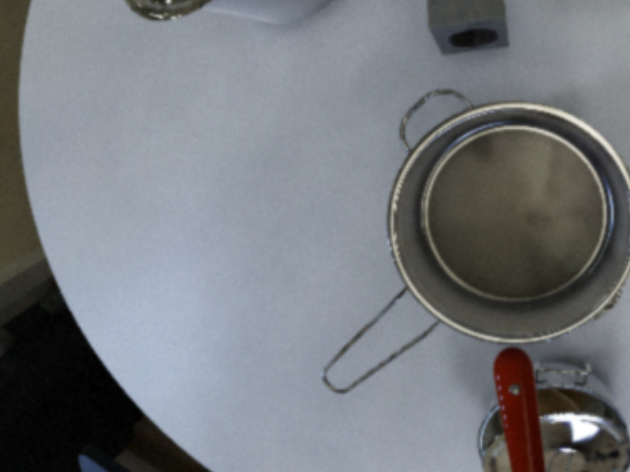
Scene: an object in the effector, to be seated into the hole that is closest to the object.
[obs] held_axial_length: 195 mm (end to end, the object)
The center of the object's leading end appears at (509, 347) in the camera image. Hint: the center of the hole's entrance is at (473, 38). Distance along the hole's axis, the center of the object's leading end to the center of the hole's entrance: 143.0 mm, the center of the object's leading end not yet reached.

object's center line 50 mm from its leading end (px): (526, 454)
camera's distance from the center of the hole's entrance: 22.0 cm
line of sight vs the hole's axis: 61°
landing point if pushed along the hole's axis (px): (483, 35)
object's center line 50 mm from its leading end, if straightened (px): (519, 452)
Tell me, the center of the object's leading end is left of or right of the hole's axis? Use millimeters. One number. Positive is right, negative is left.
+4.4
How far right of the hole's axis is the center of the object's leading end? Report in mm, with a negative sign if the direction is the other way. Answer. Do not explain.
+4.4
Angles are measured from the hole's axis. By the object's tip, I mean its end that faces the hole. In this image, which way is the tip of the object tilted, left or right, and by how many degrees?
Left, 4 degrees
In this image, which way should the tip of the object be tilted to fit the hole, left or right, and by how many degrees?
Right, 4 degrees
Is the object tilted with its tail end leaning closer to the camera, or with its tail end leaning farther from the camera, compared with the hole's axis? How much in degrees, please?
closer, 4°
